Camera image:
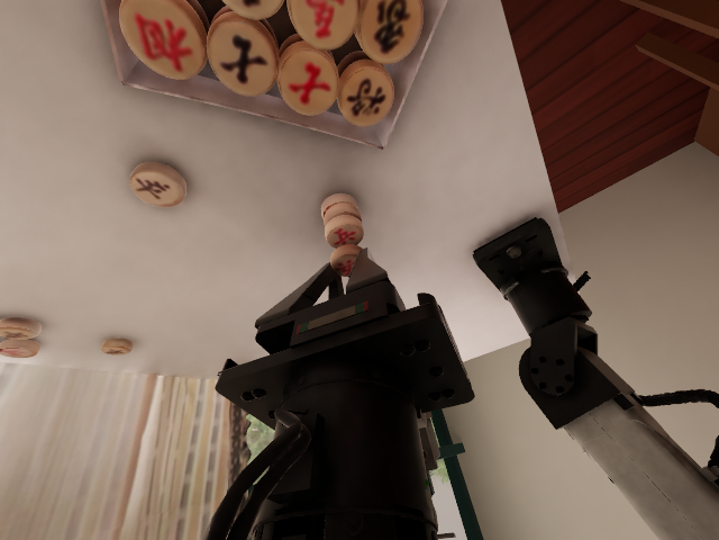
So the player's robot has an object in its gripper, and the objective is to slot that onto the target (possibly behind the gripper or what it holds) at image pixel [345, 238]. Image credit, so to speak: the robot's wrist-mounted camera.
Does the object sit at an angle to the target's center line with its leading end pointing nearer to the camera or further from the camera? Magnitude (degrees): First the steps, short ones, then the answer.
Leading end at x=348, y=256
10 mm back along its center line: x=349, y=266
If it were straight, that would be at x=350, y=267
The difference has a component of 0.7 px nearer to the camera
At about 0.82 px/mm, that's 0.7 / 0.82 = 0.9 mm
Its tail end leans asin(0.9 / 10) = 5° that way, so its leading end points further from the camera
Answer: further, 5 degrees

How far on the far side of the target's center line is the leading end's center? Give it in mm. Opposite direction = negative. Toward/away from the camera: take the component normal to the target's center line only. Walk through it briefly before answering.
Leading end at x=348, y=256, target at x=345, y=238
Gap along the axis ≈ 2.3 mm
Pushed straight on, it lands at x=348, y=253
Its miss has a component of 15.6 px further from the camera
Scale that way ≈ 0.91 px/mm
Offset = 15.6 / 0.91 = 17.1 mm
Answer: 17.1

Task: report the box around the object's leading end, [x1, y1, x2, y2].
[330, 243, 366, 267]

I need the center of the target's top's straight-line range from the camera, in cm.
19.5 cm

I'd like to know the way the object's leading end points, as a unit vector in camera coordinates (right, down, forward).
[-0.12, -0.77, 0.63]

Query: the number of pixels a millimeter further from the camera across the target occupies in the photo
1.0

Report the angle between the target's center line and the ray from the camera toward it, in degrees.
49 degrees

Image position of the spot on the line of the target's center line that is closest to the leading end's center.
x=346, y=240
